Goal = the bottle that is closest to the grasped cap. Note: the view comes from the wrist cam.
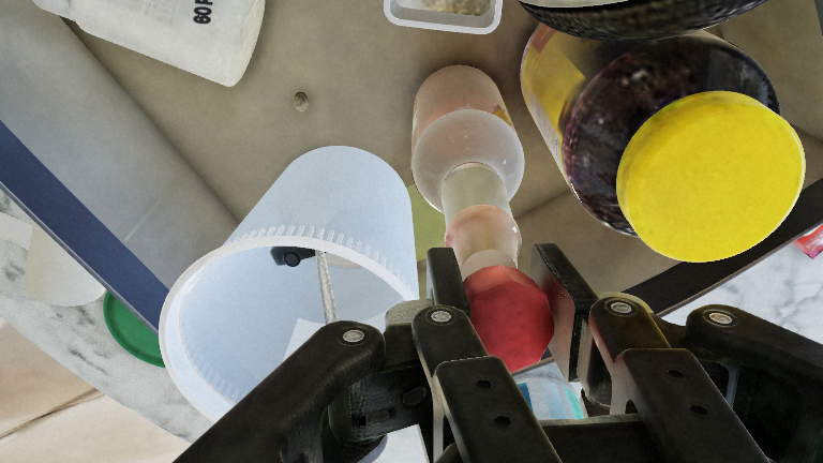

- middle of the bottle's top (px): (488, 273)
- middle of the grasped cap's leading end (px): (496, 307)
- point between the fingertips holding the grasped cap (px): (489, 276)
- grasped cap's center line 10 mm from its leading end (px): (504, 322)
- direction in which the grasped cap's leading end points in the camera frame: [-0.07, -0.24, 0.97]
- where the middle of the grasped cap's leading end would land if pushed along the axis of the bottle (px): (486, 259)
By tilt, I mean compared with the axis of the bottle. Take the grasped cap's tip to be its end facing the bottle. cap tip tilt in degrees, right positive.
-8
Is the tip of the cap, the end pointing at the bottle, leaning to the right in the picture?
No
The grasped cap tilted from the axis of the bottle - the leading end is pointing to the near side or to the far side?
far side
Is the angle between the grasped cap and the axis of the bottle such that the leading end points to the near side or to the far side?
far side
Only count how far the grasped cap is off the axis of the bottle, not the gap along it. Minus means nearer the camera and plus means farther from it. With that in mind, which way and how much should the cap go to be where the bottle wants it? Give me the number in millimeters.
+5.3 mm
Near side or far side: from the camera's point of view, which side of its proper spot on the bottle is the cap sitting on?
Near side
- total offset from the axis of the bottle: 5.3 mm
